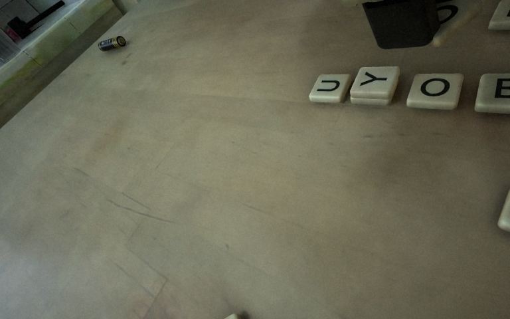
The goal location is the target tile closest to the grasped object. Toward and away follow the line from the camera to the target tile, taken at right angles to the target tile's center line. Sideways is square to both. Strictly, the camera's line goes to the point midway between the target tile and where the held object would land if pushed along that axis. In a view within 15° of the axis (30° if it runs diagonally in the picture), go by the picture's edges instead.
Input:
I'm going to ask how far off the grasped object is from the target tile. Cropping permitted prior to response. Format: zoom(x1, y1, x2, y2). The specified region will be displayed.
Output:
zoom(350, 0, 510, 160)
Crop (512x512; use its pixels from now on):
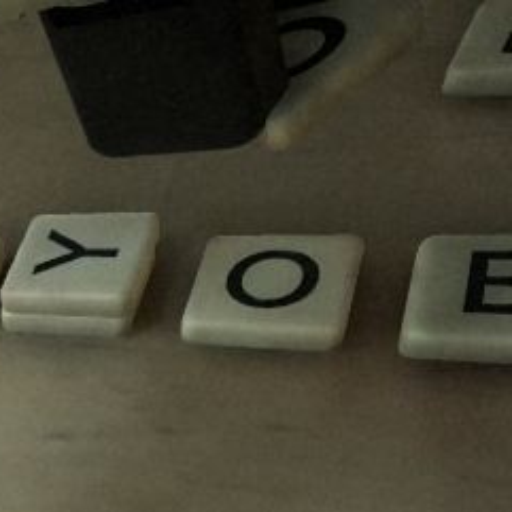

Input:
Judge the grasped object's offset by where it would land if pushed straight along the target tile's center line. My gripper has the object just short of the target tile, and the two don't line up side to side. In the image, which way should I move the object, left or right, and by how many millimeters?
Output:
Right, 1 mm

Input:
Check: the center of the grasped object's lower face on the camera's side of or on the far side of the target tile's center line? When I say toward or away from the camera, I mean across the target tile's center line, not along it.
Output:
far side

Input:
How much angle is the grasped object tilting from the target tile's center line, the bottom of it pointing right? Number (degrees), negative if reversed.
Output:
16

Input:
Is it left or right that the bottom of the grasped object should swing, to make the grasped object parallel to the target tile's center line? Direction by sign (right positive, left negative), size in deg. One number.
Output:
-16
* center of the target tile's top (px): [271, 277]
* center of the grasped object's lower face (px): [289, 83]
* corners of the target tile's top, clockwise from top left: [208, 232], [368, 230], [345, 330], [178, 323]
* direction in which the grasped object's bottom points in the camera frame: [0.62, 0.54, 0.56]
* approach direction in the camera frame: [0.40, 0.56, 0.73]
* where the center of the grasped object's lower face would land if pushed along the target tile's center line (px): [267, 246]
